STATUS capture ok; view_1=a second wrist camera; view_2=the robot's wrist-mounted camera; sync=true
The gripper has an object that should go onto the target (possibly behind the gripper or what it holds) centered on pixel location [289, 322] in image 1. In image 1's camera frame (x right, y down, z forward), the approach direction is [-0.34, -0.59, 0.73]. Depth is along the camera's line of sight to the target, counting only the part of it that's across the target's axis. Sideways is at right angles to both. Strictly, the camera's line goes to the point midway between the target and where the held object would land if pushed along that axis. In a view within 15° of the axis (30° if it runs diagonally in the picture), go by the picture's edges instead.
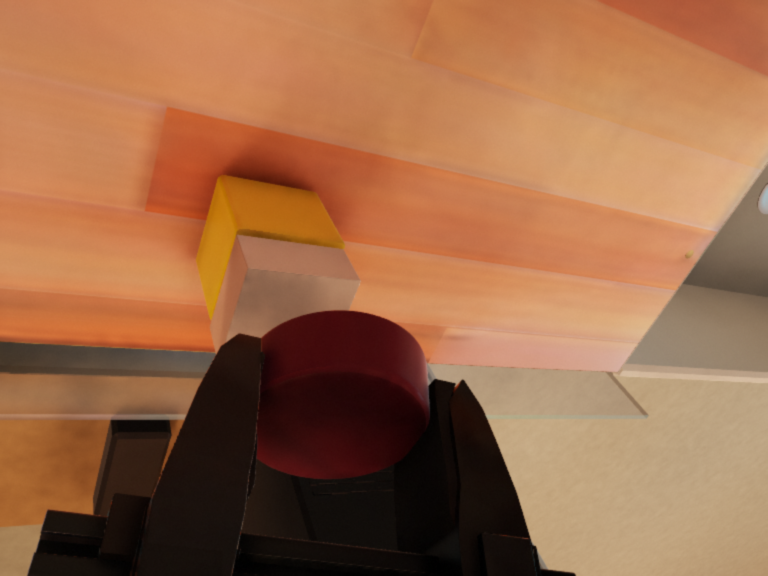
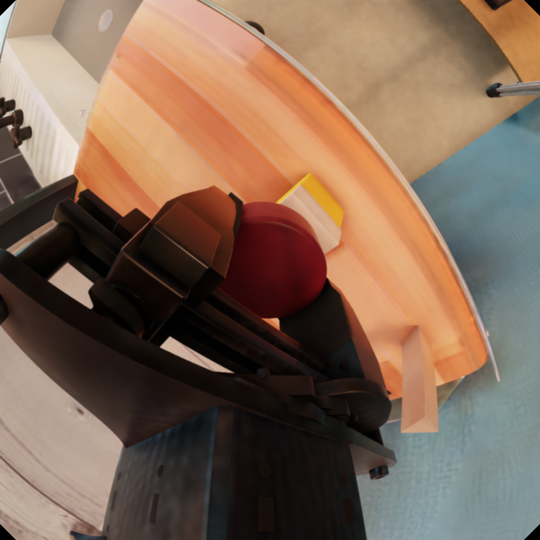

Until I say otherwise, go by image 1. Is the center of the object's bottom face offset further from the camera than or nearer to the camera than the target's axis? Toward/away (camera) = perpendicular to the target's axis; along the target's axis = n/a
Further
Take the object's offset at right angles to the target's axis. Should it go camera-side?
Yes.
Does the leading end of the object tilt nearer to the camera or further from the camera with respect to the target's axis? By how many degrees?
Nearer, 1°
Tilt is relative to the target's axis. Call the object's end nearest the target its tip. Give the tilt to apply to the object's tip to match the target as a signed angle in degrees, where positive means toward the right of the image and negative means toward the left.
-17°
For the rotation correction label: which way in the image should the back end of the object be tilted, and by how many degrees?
Right, 17°
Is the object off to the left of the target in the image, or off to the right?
It's off to the right.
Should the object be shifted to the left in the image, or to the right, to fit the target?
It should be shifted to the left.
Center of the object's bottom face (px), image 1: [336, 369]
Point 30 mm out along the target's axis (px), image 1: [323, 411]
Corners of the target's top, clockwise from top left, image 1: [247, 267], [362, 280], [325, 369], [216, 365]
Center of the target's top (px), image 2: [292, 238]
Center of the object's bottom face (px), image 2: [263, 251]
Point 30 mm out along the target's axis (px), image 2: [268, 276]
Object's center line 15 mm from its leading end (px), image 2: [260, 276]
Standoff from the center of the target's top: 19 mm
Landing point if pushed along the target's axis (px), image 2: [279, 230]
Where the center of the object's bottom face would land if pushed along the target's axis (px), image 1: [314, 317]
